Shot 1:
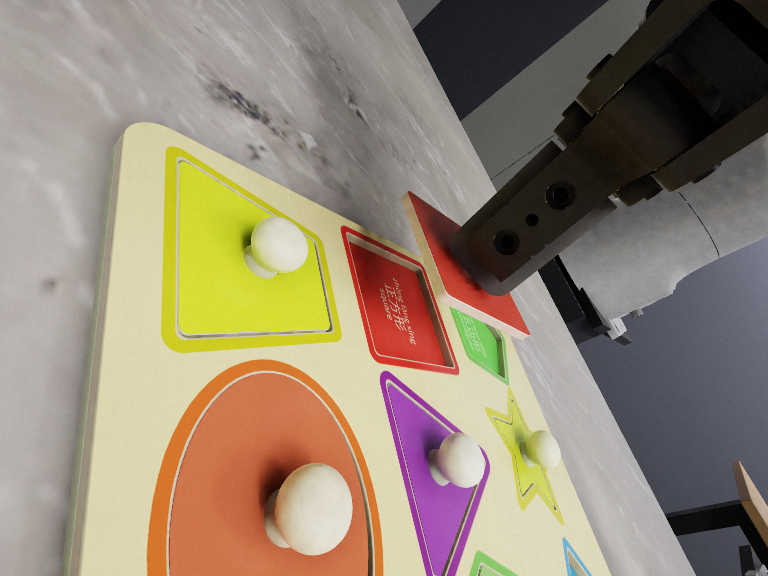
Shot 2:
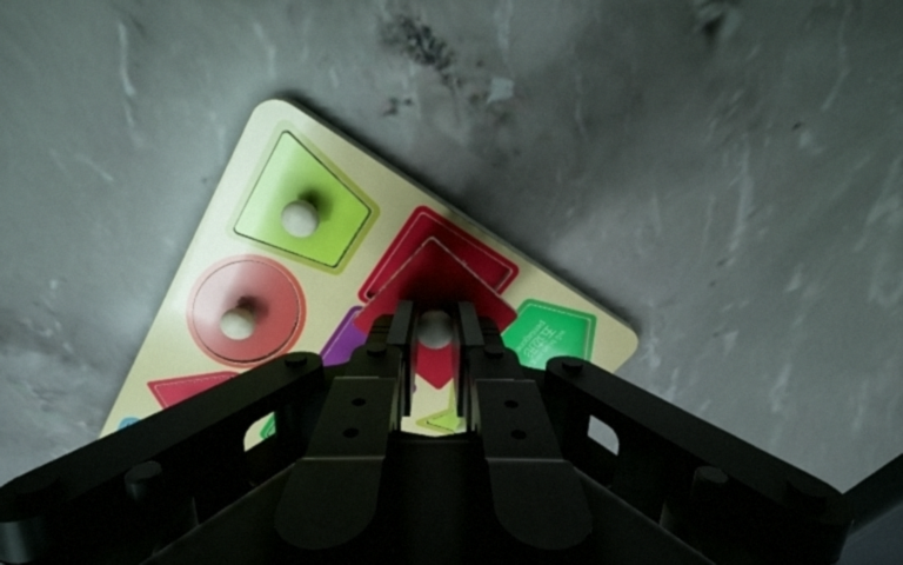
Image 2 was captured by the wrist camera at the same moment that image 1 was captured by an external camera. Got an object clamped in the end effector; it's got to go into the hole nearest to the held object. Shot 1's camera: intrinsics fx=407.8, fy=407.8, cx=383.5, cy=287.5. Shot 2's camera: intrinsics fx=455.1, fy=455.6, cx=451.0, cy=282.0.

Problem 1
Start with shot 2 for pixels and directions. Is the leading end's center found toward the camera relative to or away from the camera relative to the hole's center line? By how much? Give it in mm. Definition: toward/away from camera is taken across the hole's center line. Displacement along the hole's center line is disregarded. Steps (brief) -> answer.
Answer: Shot 2: leading end at [435, 315], hole at [437, 283]
Shot 1: leading end at [461, 268], hole at [403, 302]
Let g be the gap along the axis, d the offset away from shot 2's camera, and s the offset to the right in shot 2
s ≈ -0.6 mm
In shot 2 it looks 11.5 mm out along the axis: 0.47 g + 0.88 d = 11.5
In shot 1 it looks 21.1 mm out along the axis: 0.89 g + 0.03 d + 0.46 s = 21.1
Solving: g = 24.0 mm, d = 0.2 mm
So: 0.2 mm away
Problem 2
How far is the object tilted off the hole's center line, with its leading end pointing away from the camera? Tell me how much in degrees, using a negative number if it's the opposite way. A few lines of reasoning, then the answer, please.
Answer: If it were straight, the object would be seen about 32° from end-on
It's seen about 25° from end-on
Its back end leans 32 - 25 = 7° toward the camera, so its leading end points away from the camera
So: 7
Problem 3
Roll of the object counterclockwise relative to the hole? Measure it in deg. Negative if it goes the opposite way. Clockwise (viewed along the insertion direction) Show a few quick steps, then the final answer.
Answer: Across its leading end, its midline runs from [390, 278] to [477, 350]
Matched to the hole, that would run from [385, 284] to [483, 344]
So it's rolled about 8° clockwise
So: -8
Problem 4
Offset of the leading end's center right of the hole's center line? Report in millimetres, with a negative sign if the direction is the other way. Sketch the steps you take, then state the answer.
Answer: Leading end at [435, 315], hole at [437, 283]
Gap along the axis ≈ 24.1 mm
Pushed straight in, it lands at [436, 284]
Its miss has a component of 1.5 px left
Scale that way ≈ 2.47 px/mm
Offset = 1.5 / 2.47 = 0.6 mm
So: -0.6
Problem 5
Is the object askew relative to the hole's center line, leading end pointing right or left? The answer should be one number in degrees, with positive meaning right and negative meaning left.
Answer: 0
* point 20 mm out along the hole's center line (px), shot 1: [450, 274]
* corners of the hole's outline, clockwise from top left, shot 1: [346, 231], [421, 267], [455, 368], [376, 354]
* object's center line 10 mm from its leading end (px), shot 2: [435, 328]
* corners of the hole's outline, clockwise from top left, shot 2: [421, 211], [513, 270], [451, 344], [363, 295]
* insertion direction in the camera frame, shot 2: [-0.02, -0.46, 0.89]
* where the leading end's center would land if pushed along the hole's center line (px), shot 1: [402, 304]
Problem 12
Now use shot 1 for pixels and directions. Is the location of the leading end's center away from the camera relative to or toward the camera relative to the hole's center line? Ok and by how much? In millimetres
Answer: 0.6 mm toward
